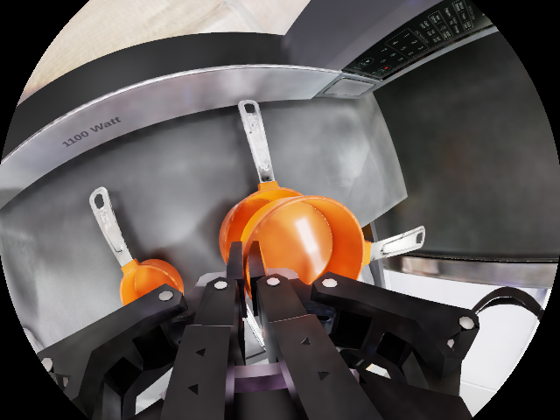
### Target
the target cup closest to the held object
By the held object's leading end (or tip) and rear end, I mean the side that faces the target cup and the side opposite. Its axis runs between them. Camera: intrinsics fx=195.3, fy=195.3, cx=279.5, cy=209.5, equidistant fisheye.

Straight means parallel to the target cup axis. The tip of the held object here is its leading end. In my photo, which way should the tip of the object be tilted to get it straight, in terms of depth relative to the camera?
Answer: Toward the camera
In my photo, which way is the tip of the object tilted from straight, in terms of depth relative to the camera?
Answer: Away from the camera
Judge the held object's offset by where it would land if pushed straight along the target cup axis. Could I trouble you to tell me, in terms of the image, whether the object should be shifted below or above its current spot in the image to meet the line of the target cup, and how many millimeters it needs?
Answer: Above, 1 mm
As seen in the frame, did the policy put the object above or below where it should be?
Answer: Below
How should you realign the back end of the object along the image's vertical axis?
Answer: Tilt it up
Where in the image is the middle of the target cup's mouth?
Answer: (281, 244)
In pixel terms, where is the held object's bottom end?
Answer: (290, 248)
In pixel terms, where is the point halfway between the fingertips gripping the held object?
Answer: (245, 258)
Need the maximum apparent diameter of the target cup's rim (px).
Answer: 107 px
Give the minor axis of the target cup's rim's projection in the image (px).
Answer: 97 px
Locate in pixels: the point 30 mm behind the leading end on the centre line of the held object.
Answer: (308, 262)
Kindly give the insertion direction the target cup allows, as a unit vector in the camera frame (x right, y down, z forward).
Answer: [-0.42, 0.06, 0.91]
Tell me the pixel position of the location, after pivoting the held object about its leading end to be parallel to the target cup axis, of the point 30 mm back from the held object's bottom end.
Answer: (315, 254)
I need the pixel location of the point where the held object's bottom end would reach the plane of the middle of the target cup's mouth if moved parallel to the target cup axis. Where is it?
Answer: (280, 245)
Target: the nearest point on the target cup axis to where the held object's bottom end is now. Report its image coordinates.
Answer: (291, 246)
